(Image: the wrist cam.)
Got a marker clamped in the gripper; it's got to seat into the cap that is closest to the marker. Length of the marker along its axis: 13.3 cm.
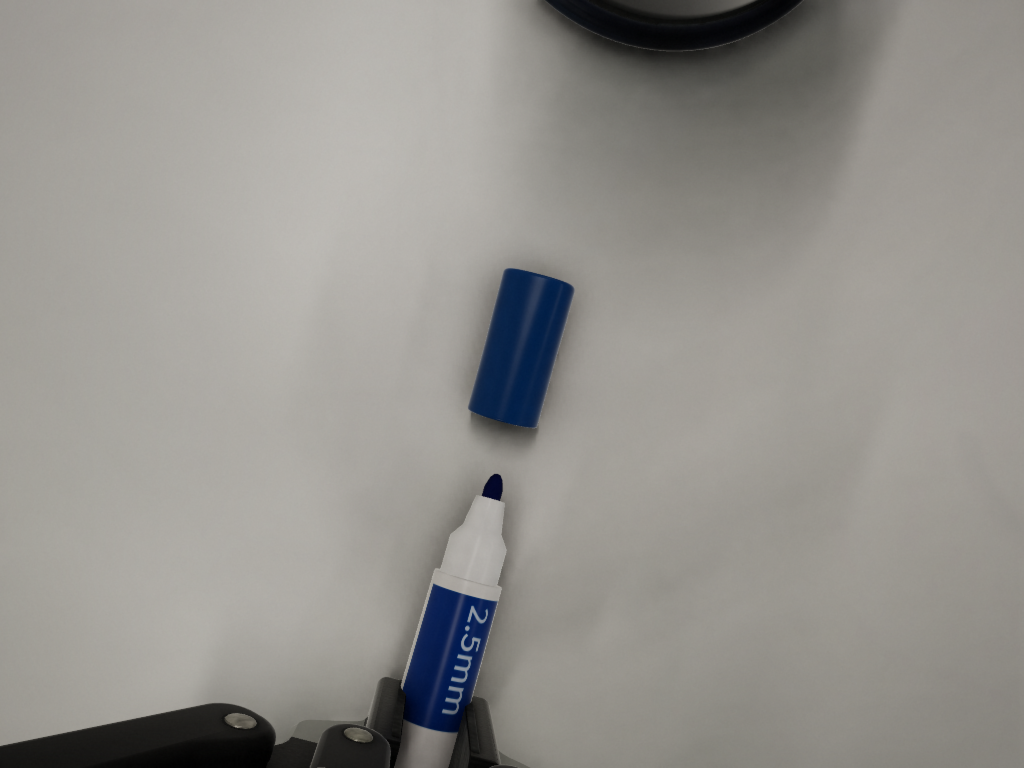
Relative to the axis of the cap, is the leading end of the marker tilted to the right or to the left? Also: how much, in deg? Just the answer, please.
0.6° right
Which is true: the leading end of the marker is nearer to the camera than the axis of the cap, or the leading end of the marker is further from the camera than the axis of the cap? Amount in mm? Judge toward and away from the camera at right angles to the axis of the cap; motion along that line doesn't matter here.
Unclear from this view: somewhere between 1 mm further and 11 mm further. I'd look again from closer, or from another side.
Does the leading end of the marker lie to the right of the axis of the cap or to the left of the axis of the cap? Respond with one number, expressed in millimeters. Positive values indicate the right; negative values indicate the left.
2
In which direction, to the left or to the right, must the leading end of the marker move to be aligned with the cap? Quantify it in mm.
2 mm left
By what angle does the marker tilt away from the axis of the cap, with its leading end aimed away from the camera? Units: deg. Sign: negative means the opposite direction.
14.1
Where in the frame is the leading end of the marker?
(497, 473)
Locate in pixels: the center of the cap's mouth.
(502, 418)
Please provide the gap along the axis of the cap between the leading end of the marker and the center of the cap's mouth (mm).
13
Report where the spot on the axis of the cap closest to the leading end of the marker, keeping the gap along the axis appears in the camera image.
(487, 473)
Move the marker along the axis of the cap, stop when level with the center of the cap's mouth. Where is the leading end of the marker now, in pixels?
(512, 419)
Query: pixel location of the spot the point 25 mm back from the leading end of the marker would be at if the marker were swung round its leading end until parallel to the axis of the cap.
(469, 577)
